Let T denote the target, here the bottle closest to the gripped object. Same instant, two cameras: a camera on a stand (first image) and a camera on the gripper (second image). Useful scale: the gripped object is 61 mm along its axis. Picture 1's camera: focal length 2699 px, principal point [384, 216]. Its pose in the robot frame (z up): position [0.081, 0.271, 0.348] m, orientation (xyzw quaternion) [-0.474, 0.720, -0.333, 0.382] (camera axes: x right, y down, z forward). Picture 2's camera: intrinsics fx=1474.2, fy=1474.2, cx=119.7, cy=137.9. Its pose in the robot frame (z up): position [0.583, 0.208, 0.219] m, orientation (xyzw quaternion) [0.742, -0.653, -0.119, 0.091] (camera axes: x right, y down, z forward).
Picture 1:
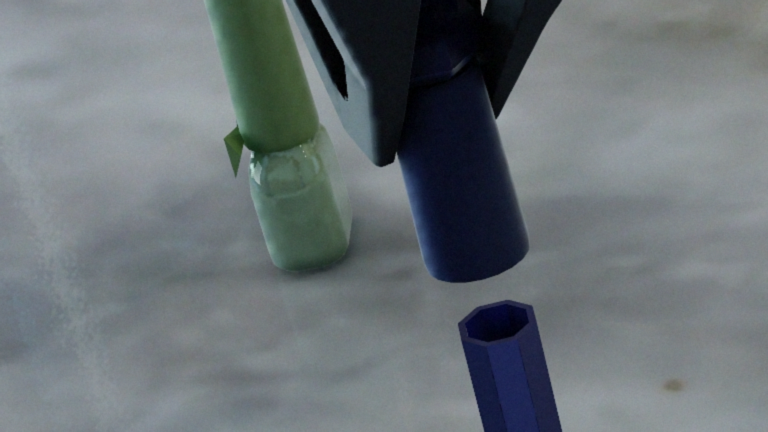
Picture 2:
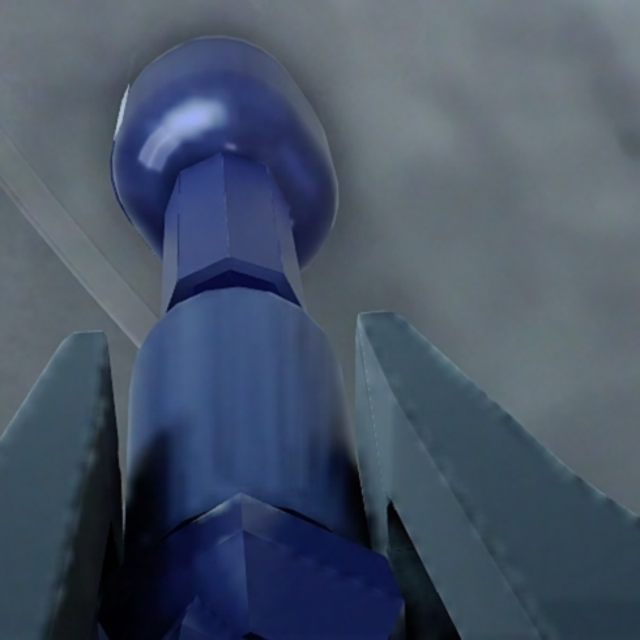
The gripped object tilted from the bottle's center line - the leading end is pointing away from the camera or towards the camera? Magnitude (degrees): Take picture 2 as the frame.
3° away
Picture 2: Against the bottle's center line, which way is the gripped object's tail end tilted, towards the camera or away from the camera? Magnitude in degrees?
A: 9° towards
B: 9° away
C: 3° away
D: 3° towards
D
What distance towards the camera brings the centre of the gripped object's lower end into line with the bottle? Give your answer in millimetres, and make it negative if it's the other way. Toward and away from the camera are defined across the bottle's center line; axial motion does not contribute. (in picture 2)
-0.5
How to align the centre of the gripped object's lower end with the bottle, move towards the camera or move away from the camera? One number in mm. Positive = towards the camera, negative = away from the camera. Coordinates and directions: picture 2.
-0.5
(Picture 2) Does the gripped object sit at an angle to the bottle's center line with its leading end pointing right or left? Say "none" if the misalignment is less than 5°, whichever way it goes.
none
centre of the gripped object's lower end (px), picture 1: [477, 254]
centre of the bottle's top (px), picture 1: [496, 322]
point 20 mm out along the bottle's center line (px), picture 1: [474, 235]
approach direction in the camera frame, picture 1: [0.23, 0.84, 0.49]
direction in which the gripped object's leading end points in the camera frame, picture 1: [0.25, 0.86, 0.44]
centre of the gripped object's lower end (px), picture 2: [236, 385]
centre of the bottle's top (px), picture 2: [234, 325]
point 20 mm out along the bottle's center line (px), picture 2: [237, 412]
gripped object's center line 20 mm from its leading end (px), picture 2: [242, 480]
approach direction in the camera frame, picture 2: [0.06, -0.29, 0.96]
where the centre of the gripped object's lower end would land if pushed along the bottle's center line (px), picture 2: [233, 320]
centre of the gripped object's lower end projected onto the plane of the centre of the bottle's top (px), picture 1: [495, 321]
